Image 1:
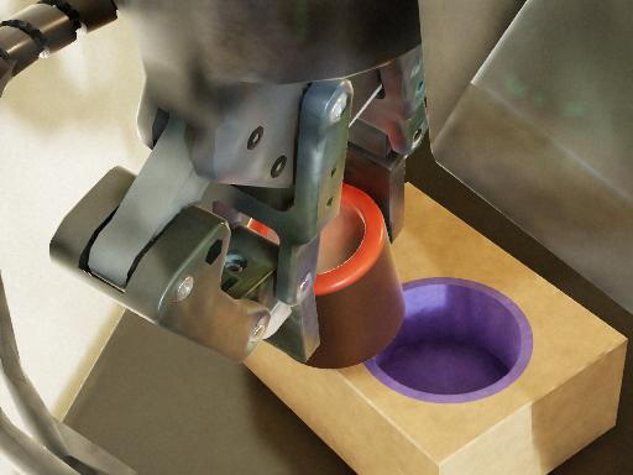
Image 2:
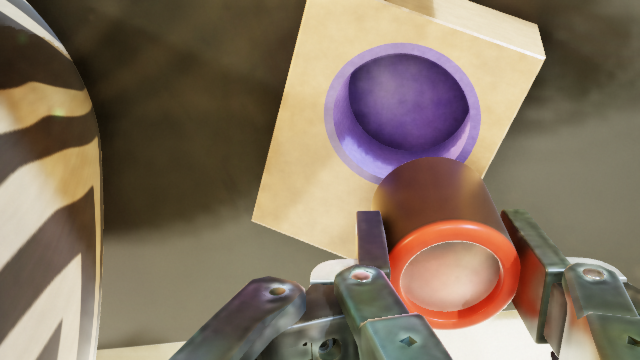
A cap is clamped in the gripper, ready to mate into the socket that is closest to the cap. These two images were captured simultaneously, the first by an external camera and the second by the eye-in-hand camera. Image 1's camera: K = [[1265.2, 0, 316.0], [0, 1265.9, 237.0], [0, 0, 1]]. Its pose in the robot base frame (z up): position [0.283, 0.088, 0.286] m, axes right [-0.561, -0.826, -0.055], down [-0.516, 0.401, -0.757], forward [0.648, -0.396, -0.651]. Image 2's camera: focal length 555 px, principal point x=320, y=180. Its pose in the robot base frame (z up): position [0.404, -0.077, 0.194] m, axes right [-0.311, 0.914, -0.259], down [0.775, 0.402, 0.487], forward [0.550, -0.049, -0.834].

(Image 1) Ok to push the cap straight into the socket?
Not yet. Tilt the cap's back end 8° to the right and 10° further from the camera, pivoting on its leading end. Shift the cap 29.7 mm to the right and 5.8 mm nearer to the camera. Then guide it straight in.
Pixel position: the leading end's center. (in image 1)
x=337, y=312
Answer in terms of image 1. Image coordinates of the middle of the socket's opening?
x=443, y=337
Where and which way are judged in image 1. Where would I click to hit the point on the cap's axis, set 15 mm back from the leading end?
x=327, y=280
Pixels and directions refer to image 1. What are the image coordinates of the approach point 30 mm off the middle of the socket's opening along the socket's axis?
x=445, y=257
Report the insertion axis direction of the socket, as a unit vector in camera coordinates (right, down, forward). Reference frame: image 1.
[0.06, 0.76, 0.65]
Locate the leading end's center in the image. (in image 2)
x=429, y=208
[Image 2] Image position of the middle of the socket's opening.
x=399, y=120
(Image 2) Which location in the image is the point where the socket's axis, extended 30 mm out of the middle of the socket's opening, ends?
x=384, y=165
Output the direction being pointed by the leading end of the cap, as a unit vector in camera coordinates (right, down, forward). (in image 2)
[0.03, -0.51, 0.86]
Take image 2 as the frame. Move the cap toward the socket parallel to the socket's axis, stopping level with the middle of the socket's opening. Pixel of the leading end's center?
x=430, y=200
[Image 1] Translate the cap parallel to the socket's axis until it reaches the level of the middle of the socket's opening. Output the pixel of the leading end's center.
x=338, y=324
